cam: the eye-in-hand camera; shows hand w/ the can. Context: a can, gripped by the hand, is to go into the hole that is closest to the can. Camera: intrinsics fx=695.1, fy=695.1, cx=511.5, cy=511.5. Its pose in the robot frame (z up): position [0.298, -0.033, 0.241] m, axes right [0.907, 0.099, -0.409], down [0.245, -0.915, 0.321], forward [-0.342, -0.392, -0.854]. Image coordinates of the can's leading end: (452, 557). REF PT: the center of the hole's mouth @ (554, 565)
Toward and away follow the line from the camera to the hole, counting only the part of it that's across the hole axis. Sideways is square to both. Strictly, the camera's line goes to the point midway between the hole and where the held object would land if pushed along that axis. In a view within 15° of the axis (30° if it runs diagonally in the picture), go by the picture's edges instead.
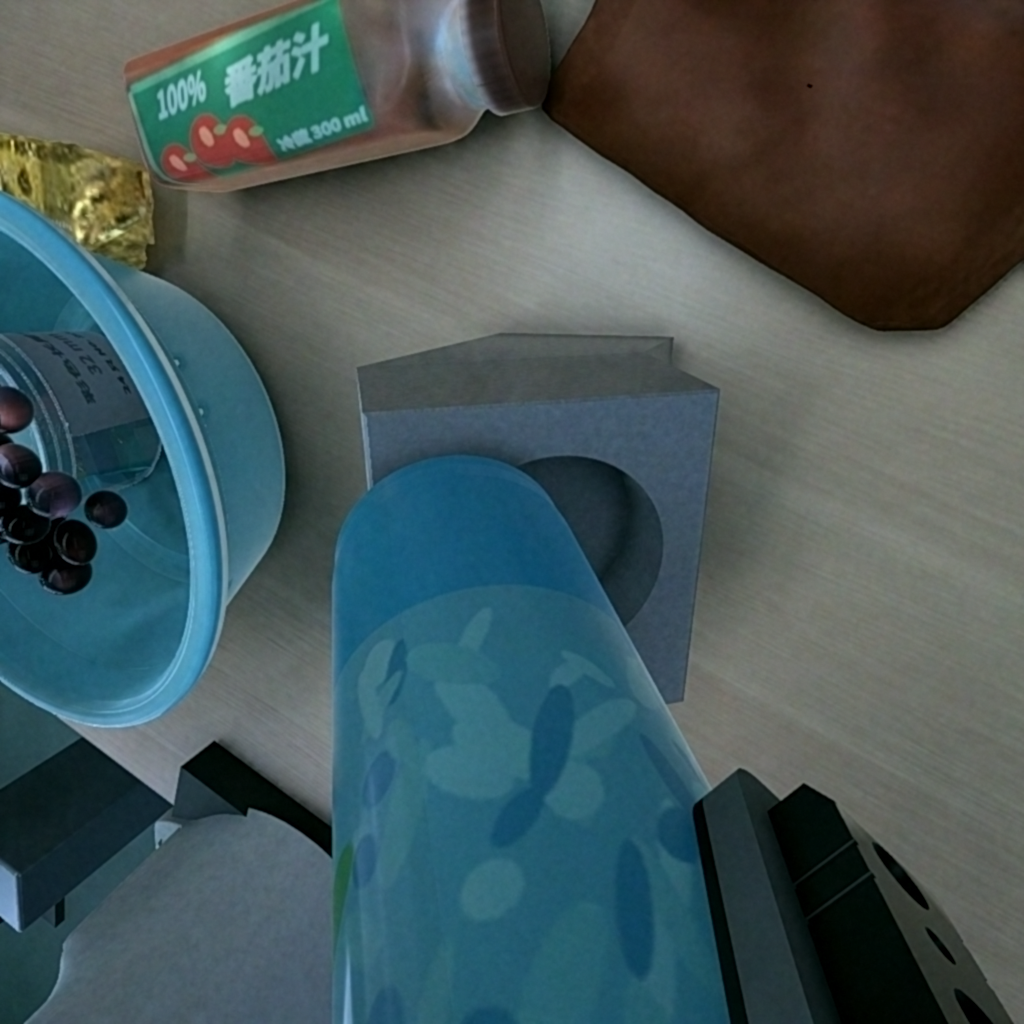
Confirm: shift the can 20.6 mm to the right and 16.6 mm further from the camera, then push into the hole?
Not yet. Tilt the can's tail end 3 degrees to the right and 6 degrees nearer to the camera, pivoting on its leading end. Then make that move, and guide it straight in.
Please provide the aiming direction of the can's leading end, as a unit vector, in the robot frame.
[-0.61, 0.11, -0.79]
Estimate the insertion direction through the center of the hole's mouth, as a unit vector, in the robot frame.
[-0.61, -0.01, -0.80]
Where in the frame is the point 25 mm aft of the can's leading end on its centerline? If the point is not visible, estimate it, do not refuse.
(471, 630)
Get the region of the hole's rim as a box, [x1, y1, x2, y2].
[438, 455, 662, 662]
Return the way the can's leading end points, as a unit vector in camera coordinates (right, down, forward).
[-0.22, -0.51, 0.84]
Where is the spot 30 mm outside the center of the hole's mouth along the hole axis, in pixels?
(596, 634)
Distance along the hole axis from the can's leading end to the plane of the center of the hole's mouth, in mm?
5.0 mm
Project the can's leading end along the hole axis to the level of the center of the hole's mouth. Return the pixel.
(449, 547)
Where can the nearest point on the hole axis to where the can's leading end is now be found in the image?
(560, 575)
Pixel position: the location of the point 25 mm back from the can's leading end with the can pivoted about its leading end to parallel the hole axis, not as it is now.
(472, 617)
